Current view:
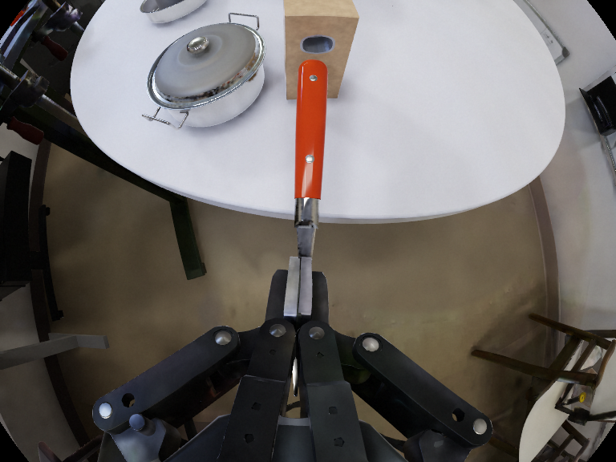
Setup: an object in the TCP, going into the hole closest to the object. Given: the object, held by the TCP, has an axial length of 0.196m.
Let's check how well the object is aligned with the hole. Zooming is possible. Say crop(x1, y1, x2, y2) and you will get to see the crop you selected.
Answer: crop(240, 0, 410, 170)
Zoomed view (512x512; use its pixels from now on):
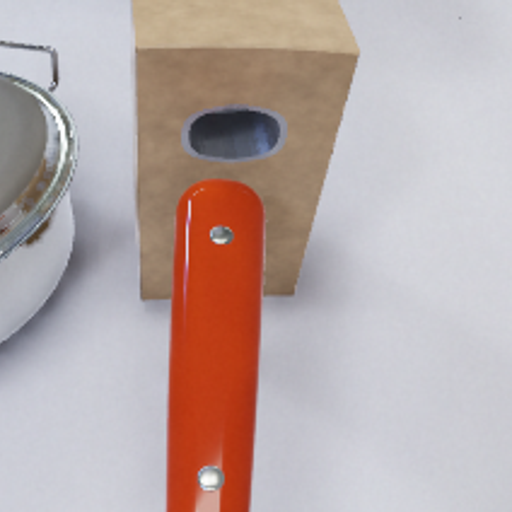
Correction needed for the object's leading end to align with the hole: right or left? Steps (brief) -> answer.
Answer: Leading end at (221, 185), hole at (234, 134)
Gap along the axis ≈ 11.7 mm
Pushed straight in, it lands at (216, 150)
Its miss has a component of 20.9 px left
Scale that way ≈ 4.76 px/mm
Offset = 20.9 / 4.76 = 4.4 mm
So: Right
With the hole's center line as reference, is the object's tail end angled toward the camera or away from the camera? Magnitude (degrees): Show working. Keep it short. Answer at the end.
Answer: If it were straight, the object would be seen about 44° from end-on
It's seen about 50° from end-on
Its tail end leans 50 - 44 = 6° away from the camera, so its leading end points toward the camera
So: Away, 6 deg
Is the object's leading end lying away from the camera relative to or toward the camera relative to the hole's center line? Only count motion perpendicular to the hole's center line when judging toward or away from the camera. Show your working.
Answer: Leading end at (221, 185), hole at (234, 134)
Gap along the axis ≈ 11.7 mm
Pushed straight in, it lands at (216, 150)
Its miss has a component of 13.1 px away from the camera
Scale that way ≈ 3.3 px/mm
Offset = 13.1 / 3.3 = 4.0 mm
So: Away
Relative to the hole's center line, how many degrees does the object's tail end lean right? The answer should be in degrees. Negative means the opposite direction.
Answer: -8
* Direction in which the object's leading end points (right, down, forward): [0.04, -1.00, 0.01]
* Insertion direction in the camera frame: [-0.09, -0.99, 0.13]
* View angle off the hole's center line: 41 deg
